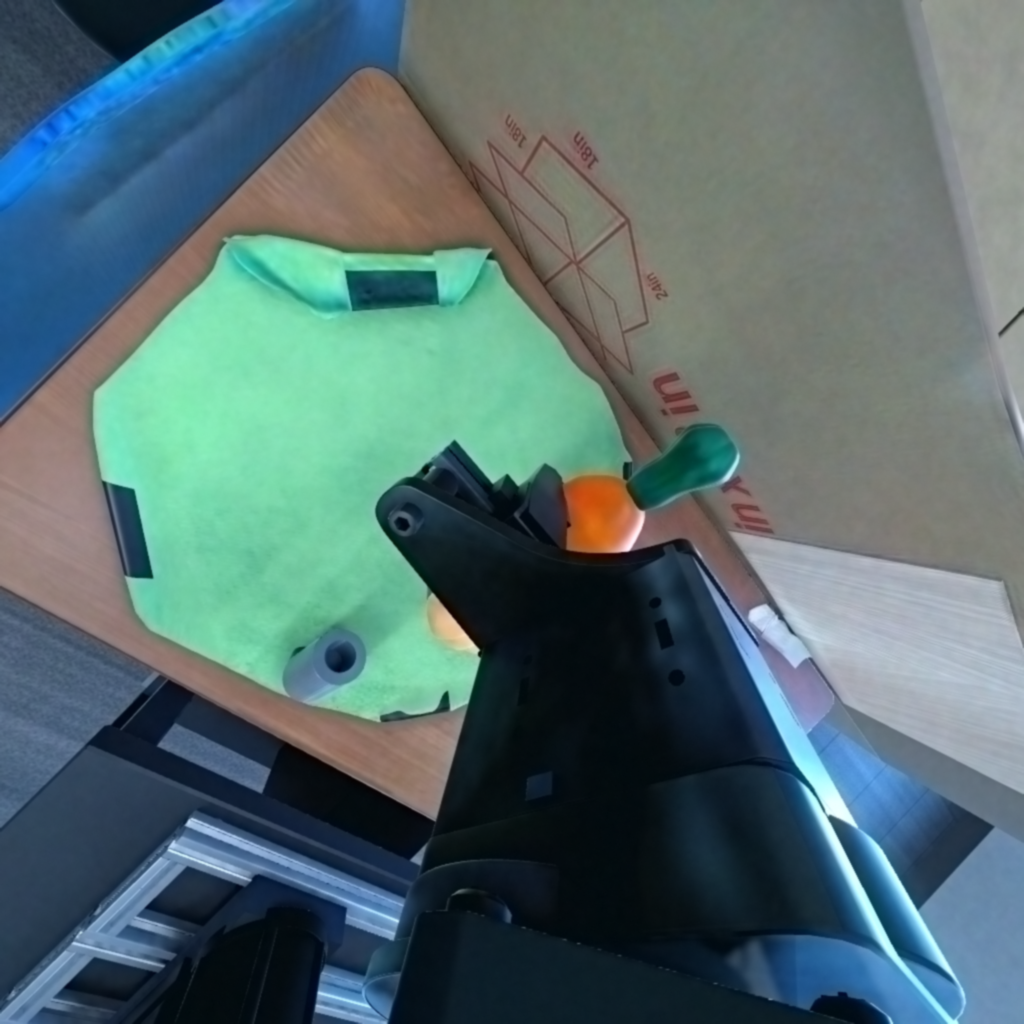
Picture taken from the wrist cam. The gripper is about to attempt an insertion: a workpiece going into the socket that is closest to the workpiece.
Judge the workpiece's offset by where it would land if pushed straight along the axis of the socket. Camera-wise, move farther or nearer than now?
Farther
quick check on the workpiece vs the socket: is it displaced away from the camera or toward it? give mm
toward the camera, 2.8 mm
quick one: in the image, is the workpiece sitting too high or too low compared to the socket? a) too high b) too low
b
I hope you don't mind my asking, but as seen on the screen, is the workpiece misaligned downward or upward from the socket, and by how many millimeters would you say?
Downward, 3.2 mm
